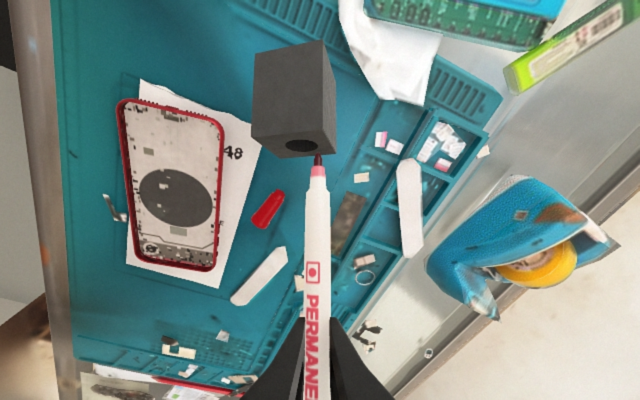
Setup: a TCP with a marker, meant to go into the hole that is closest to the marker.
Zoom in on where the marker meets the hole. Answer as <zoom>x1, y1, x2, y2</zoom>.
<zoom>250, 100, 380, 230</zoom>
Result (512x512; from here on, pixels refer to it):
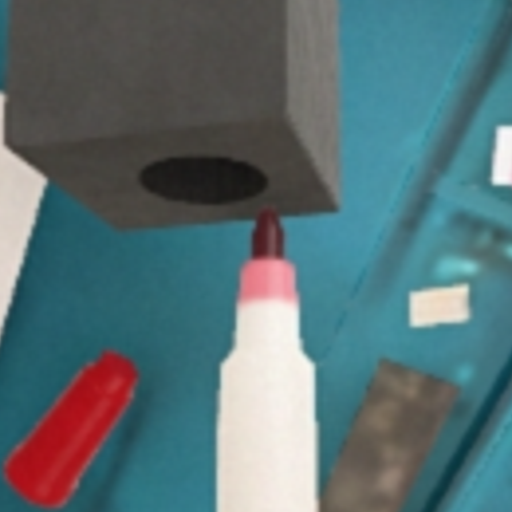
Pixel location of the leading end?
(268, 206)
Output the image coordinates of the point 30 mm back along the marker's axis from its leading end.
(266, 432)
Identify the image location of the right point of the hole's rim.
(268, 183)
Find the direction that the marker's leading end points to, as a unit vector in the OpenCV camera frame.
[0.00, -0.98, 0.22]
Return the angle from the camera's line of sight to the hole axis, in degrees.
68°
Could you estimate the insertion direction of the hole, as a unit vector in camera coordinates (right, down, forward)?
[0.00, -0.99, 0.15]
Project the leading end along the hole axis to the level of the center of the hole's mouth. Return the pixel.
(268, 200)
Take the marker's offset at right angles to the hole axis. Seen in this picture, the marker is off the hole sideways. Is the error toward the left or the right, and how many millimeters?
Toward the right, 8.3 mm
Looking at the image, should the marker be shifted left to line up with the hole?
Yes
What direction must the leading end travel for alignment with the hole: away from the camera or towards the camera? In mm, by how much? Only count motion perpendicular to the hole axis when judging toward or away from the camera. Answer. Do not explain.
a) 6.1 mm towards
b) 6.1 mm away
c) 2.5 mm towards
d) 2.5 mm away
a
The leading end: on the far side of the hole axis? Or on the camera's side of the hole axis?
Far side
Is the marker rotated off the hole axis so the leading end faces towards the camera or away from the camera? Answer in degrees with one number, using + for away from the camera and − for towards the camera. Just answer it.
4
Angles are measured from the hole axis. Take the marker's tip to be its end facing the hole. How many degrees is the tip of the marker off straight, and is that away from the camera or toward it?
4°, away from the camera
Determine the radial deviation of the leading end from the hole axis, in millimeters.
10.3 mm
